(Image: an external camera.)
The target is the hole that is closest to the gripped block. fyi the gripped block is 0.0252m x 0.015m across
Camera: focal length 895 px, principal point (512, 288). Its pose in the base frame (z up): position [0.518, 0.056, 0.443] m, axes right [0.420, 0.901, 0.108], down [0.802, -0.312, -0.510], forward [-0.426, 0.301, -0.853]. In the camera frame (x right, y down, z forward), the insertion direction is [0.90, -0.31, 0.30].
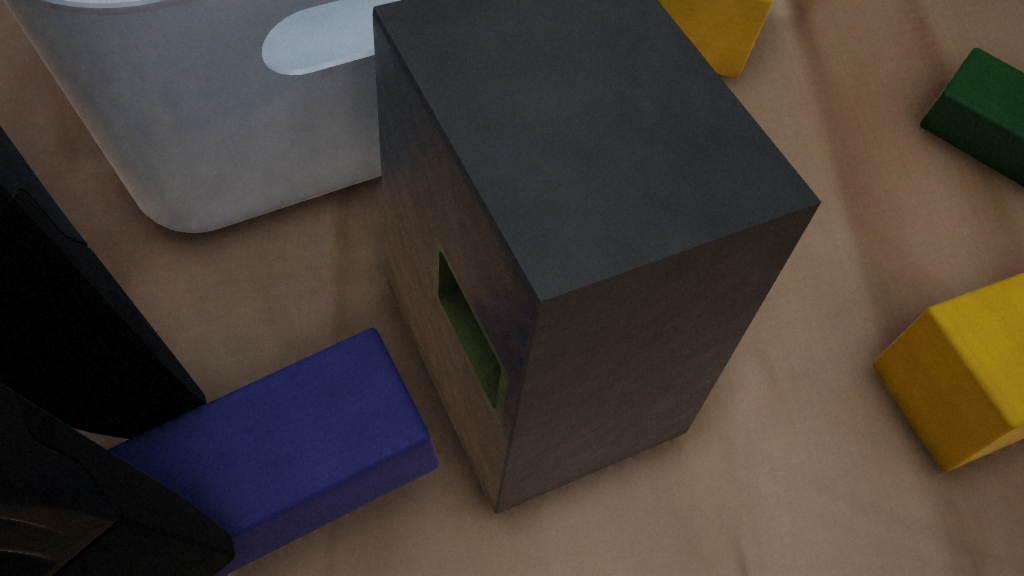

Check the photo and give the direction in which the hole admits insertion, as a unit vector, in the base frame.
[0.00, 1.00, 0.00]
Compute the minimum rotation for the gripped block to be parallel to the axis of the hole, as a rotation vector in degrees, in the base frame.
[-8, 0, -3]
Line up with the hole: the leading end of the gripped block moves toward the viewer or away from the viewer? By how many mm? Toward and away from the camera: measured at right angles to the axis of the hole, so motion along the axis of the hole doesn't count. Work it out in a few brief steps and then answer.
Leading end at (408, 395), hole at (467, 329)
Gap along the axis ≈ 12.2 mm
Pushed straight in, it lands at (469, 372)
Its miss has a component of 12.3 px away from the viewer
Scale that way ≈ 1.29 px/mm
Offset = 12.3 / 1.29 = 9.5 mm
Answer: 9.5 mm toward
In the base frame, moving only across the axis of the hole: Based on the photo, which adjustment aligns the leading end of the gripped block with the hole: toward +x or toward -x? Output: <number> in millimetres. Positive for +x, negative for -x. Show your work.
Move toward the bottom of the picture ≈ -7.4 mm, along [0.92, 0.00, -0.40]
Move away from the viewer ≈ -9.5 mm, along [-0.40, 0.00, -0.92]
x: -7.4 × 0.92 + -9.5 × -0.4 = -3.0 mm
Answer: -3.0
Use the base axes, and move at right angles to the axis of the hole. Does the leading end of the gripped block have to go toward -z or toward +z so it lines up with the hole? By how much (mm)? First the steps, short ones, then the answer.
Move toward the bottom of the picture ≈ -7.4 mm, along [0.92, 0.00, -0.40]
Move away from the viewer ≈ -9.5 mm, along [-0.40, 0.00, -0.92]
z: -7.4 × -0.4 + -9.5 × -0.92 = 11.7 mm
Answer: 11.7 mm +z
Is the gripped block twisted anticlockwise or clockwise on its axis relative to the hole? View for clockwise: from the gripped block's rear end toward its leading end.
anticlockwise
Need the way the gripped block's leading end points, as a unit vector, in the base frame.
[-0.05, 0.99, 0.14]
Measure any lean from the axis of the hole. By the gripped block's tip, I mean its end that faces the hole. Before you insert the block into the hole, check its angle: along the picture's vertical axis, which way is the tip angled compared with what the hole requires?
Up
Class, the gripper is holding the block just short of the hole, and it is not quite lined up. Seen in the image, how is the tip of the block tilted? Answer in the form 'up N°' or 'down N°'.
up 6°
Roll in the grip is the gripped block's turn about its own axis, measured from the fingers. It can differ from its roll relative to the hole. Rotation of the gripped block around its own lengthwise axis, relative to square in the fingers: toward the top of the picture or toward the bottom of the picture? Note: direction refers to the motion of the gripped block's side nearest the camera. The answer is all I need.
down
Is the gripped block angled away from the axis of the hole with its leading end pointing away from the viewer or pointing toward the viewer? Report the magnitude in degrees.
6 deg toward
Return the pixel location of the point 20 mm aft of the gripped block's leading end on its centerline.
(306, 445)
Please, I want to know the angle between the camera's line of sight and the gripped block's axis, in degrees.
87
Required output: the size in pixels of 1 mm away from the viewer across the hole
1.4
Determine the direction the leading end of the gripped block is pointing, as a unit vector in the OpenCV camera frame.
[0.89, -0.42, 0.20]
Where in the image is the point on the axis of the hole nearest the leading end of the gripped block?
(402, 352)
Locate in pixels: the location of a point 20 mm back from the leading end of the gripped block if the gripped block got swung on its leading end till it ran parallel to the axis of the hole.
(301, 435)
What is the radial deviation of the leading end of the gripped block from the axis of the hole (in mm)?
12.1
